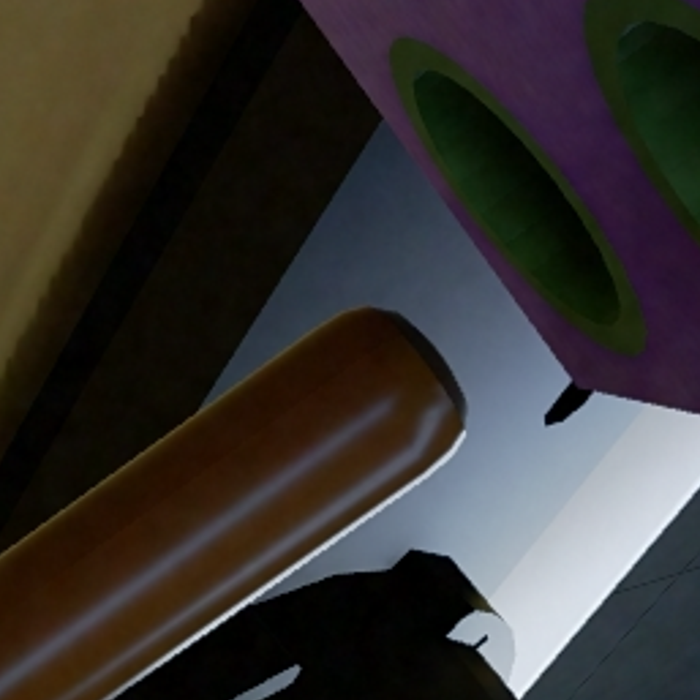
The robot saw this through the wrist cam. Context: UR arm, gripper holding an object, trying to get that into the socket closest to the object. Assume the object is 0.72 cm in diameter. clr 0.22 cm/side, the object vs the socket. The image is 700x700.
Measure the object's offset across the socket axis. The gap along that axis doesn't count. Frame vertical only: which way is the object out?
Toward the bottom
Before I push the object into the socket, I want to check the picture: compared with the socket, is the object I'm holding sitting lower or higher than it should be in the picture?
lower
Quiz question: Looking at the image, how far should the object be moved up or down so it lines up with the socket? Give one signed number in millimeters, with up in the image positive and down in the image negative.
+3 mm
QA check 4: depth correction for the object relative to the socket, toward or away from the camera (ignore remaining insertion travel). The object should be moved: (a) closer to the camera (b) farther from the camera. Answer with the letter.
a
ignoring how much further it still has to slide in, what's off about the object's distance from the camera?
it's too far
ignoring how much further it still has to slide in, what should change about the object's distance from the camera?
make it closer
